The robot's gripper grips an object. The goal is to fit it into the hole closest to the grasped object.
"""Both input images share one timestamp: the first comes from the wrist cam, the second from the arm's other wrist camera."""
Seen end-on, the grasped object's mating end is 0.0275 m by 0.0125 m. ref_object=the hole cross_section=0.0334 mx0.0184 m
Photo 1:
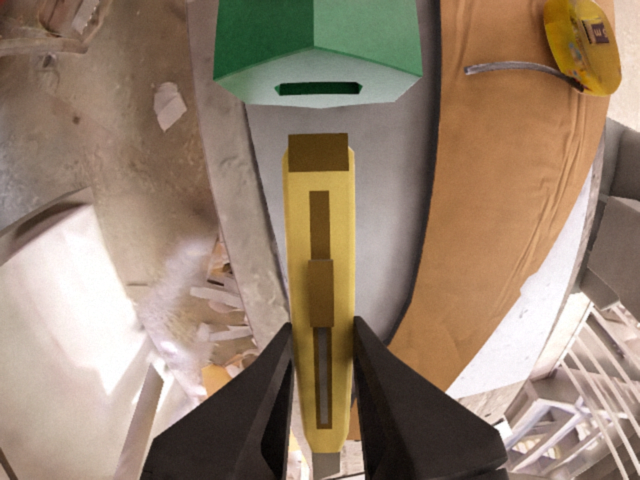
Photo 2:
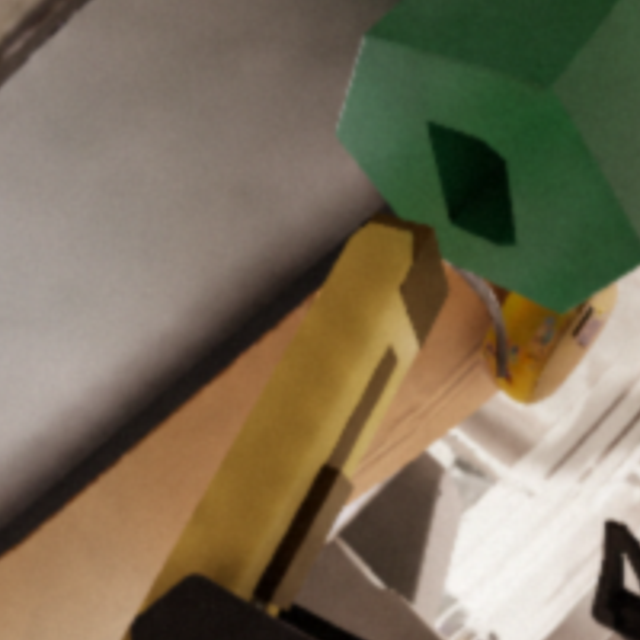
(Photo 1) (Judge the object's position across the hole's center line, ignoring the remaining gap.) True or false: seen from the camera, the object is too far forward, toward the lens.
False

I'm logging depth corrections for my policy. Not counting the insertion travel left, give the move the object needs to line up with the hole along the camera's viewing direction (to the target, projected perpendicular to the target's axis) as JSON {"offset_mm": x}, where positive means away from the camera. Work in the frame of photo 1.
{"offset_mm": -1.6}

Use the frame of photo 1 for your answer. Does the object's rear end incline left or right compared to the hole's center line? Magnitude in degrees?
1° right

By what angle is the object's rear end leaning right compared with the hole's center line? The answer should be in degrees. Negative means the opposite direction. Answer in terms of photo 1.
+1

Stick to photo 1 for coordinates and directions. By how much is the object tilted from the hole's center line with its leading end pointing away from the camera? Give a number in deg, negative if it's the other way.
+11

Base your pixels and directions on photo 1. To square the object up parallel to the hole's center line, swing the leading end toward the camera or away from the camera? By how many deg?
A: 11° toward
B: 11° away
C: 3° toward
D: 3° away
A

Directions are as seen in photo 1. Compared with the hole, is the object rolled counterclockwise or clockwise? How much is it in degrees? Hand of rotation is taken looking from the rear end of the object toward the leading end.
1° clockwise
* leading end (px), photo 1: [318, 138]
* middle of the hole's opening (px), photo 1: [318, 88]
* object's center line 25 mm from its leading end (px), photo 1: [319, 201]
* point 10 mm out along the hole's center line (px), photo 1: [318, 112]
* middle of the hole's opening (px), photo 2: [474, 190]
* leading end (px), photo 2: [414, 253]
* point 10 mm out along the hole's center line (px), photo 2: [448, 222]
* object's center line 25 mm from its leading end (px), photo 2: [357, 358]
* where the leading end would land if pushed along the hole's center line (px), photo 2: [467, 186]
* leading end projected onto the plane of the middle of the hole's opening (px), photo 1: [317, 89]
